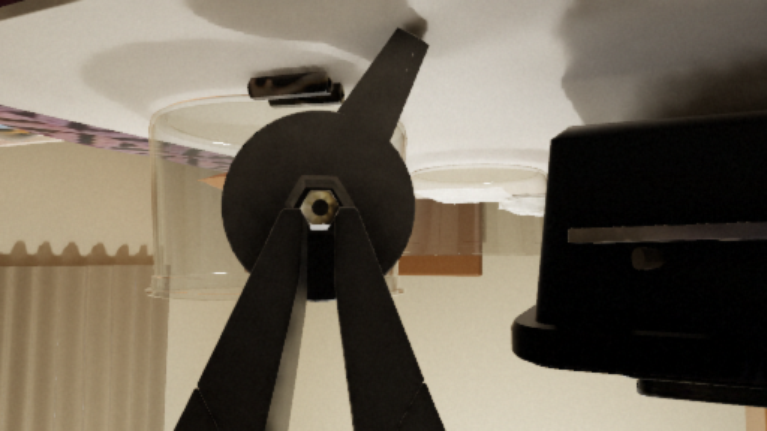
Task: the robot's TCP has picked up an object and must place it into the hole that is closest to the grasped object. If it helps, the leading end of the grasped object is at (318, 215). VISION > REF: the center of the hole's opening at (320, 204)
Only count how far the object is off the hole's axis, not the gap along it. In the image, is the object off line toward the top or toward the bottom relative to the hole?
Toward the bottom
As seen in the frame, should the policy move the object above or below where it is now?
Above
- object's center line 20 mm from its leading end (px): (320, 208)
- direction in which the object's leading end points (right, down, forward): [-0.12, 0.06, 0.99]
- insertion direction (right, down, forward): [-0.11, 0.07, 0.99]
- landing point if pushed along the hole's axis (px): (318, 217)
